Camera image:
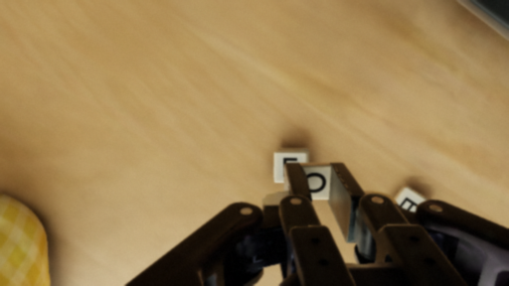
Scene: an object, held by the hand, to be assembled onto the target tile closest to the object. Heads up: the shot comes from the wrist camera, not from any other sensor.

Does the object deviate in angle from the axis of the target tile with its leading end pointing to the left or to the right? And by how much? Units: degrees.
Unclear from this view: probably between 20 degrees left and 9 degrees right. A closer look or another angle would help.
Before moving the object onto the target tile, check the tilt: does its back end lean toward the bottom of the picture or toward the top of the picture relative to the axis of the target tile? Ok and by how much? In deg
Unclear from this view: probably between 4 degrees down and 33 degrees down. A closer look or another angle would help.
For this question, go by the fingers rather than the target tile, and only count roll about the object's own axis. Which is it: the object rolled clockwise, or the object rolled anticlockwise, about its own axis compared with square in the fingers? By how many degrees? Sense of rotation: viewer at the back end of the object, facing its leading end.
0 degrees
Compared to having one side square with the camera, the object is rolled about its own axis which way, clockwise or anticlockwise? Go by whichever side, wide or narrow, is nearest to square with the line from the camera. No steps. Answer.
Clockwise
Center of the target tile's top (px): [290, 167]
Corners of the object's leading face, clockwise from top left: [294, 161], [332, 161], [330, 196], [292, 196]
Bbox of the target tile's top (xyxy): [273, 151, 307, 183]
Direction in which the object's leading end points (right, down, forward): [-0.02, -0.33, 0.94]
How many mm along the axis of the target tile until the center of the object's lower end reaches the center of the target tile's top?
Hard to tell from nearly end-on: probably 12 to 33 mm. A side view would help.
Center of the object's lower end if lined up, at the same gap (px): [292, 179]
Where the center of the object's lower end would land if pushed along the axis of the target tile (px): [308, 166]
